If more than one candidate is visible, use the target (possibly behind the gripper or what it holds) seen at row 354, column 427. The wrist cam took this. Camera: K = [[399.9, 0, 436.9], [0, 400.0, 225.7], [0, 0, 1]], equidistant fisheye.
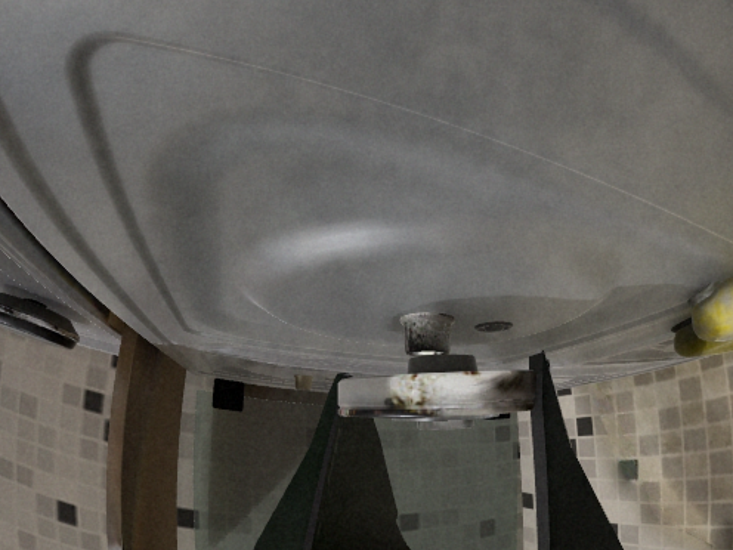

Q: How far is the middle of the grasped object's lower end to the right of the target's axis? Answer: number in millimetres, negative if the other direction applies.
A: +4.6
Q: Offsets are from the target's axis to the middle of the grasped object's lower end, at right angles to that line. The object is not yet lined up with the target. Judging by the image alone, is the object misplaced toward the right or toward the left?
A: Toward the right
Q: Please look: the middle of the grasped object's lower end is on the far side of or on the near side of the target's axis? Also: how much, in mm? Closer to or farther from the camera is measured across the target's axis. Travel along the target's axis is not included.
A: Unclear from this view: somewhere between 11.0 mm to the near side and 3.0 mm to the far side. A closer look or another angle would help.
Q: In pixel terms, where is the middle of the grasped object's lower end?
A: (441, 359)
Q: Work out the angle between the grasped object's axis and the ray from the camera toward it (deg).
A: 83
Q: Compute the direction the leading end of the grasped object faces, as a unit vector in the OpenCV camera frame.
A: [-0.04, -0.89, 0.45]
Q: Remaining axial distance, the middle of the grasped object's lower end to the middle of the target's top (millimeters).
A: 2.3 mm
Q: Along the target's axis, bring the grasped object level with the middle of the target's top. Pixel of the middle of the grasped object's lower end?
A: (441, 352)
